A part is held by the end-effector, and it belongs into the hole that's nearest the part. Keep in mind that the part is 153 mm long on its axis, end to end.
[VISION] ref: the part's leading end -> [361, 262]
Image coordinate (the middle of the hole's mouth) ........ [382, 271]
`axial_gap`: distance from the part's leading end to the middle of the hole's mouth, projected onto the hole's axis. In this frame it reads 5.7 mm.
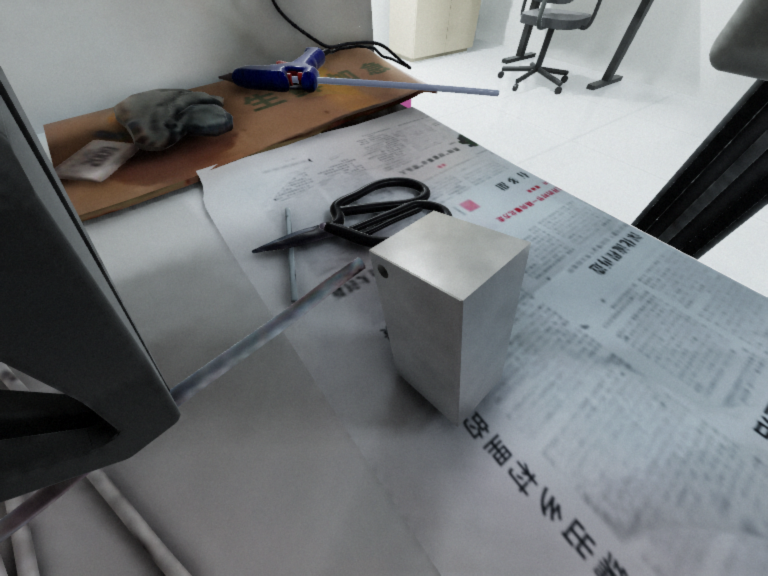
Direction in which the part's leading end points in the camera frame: [0.72, -0.59, 0.35]
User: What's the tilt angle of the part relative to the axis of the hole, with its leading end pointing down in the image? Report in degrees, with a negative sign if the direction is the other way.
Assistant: -4
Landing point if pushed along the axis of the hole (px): [374, 255]
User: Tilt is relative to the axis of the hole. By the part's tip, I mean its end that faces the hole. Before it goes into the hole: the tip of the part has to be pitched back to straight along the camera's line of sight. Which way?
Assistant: Away from the lens
